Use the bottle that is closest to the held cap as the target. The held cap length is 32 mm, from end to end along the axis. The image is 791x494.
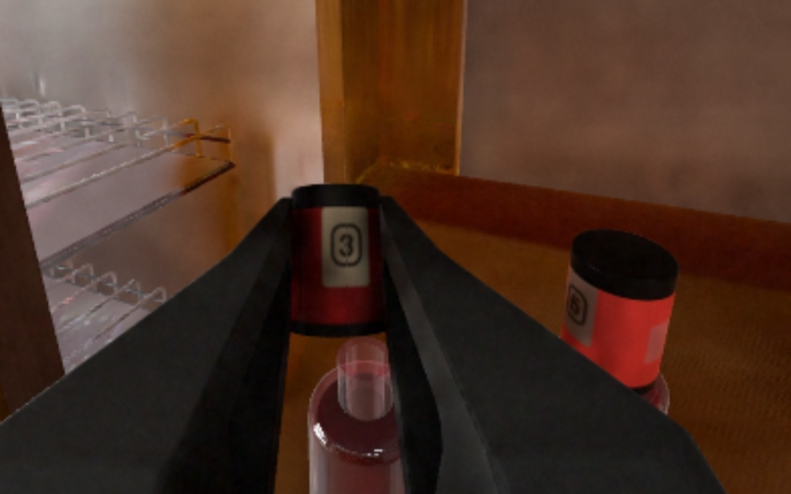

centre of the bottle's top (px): [365, 357]
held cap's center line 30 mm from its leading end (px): [336, 196]
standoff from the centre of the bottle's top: 8.1 mm
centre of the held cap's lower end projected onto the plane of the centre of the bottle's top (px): [338, 358]

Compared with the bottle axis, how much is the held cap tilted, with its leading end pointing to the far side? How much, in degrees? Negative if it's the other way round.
-33

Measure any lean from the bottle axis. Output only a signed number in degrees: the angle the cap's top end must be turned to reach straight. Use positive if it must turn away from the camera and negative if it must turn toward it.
-33
